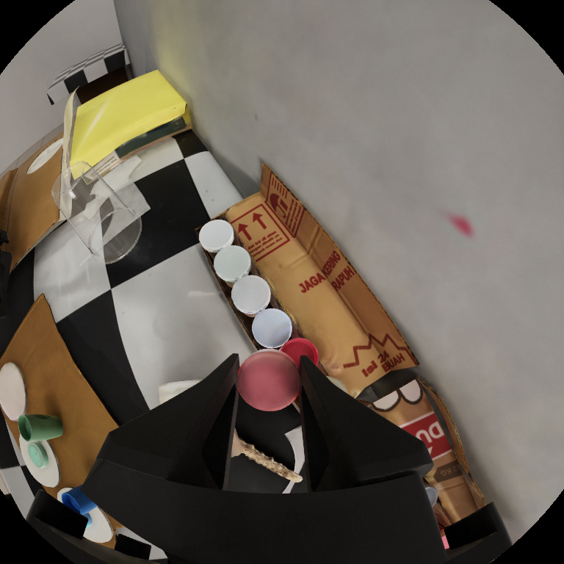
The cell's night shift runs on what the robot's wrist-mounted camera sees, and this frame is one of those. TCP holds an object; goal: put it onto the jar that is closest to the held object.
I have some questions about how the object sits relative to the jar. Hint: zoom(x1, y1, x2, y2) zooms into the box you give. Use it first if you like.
zoom(170, 270, 350, 450)
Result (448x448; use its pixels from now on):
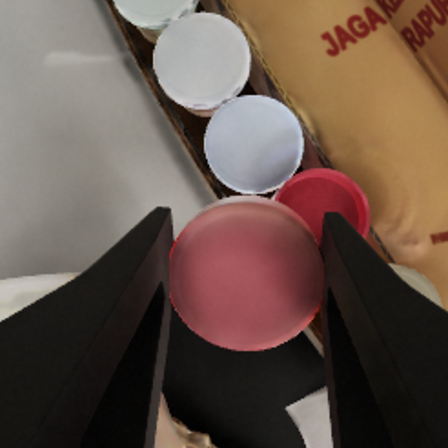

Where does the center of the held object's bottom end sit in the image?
(247, 267)

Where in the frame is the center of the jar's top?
(321, 217)

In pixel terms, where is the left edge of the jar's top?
(270, 217)

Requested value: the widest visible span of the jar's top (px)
100

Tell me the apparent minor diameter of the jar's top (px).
98

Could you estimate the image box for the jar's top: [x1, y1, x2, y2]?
[271, 168, 369, 266]

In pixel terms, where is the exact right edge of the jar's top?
(370, 216)

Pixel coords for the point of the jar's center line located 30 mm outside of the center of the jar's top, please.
(342, 206)

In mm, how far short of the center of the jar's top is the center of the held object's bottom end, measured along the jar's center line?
Can't tell exactly when looking along the axis: roughly 20 to 36 mm. A look from the side would help.

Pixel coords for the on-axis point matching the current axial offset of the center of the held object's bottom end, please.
(338, 208)

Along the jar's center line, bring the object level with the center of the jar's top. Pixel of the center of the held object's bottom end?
(245, 266)

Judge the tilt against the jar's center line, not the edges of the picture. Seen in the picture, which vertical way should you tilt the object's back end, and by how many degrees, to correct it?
Up, 14.1°

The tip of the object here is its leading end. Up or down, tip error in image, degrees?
Up 14.1°

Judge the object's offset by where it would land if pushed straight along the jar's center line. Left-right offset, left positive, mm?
18.8 mm

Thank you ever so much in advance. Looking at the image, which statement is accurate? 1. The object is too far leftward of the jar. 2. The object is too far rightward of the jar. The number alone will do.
1

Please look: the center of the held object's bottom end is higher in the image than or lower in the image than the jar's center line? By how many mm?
12.3 mm lower

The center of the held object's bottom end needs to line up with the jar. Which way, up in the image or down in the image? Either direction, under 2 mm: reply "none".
up
